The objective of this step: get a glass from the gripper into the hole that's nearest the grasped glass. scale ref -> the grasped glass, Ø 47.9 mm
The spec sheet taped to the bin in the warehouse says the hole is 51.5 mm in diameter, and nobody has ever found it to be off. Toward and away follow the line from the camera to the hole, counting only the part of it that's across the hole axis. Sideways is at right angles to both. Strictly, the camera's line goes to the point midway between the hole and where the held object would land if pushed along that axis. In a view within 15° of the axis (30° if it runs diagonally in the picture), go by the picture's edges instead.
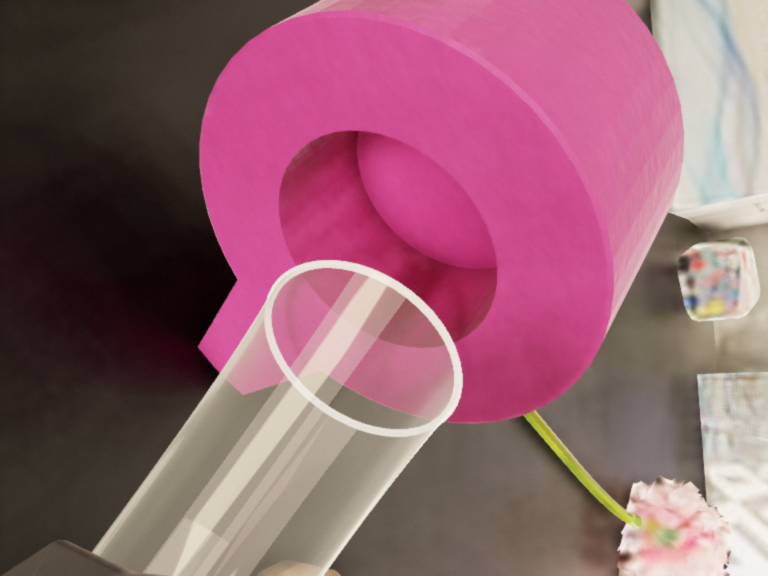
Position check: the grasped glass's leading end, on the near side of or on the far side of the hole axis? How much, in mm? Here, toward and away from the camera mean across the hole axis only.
20.6 mm to the far side
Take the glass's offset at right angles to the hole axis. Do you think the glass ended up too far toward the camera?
No
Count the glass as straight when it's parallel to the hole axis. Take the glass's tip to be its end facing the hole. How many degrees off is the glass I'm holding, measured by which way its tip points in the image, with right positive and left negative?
-3°
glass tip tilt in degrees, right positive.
-3
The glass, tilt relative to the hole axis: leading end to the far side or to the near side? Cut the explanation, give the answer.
far side
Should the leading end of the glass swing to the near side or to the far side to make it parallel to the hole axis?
near side
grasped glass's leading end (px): [360, 351]
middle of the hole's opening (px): [381, 247]
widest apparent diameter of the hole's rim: 250 px
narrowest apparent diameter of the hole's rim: 179 px
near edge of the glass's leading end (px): [416, 293]
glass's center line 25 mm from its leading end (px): [304, 429]
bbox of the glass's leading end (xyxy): [266, 258, 463, 433]
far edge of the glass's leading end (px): [314, 399]
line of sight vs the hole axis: 45°
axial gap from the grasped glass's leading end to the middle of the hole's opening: 7.6 mm
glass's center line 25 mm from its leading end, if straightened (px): [296, 427]
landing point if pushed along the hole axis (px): [377, 331]
